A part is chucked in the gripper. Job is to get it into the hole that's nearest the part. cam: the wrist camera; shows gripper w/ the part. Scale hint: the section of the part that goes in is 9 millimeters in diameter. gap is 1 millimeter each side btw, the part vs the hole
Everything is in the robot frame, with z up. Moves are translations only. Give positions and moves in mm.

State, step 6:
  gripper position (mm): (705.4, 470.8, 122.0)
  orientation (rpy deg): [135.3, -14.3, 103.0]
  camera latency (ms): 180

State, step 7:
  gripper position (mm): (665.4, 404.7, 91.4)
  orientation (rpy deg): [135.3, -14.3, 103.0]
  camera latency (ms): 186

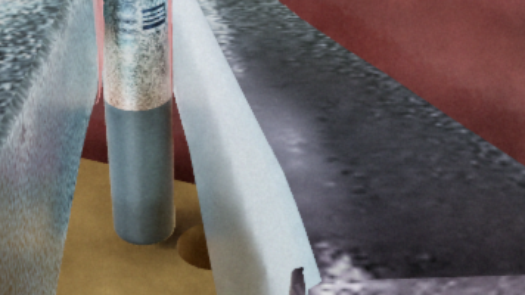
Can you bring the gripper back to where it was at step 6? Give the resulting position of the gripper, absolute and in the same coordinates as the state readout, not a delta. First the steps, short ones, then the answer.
Now at (665.4, 404.7, 91.4)
Move by (40.0, 66.1, 30.6)
x: 665.4 + 40.0 = 705.4
y: 404.7 + 66.1 = 470.8
z: 91.4 + 30.6 = 122.0
Answer: (705.4, 470.8, 122.0)
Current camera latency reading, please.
186 ms
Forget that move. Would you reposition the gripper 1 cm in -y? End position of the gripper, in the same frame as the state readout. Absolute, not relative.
(665.4, 394.7, 91.4)
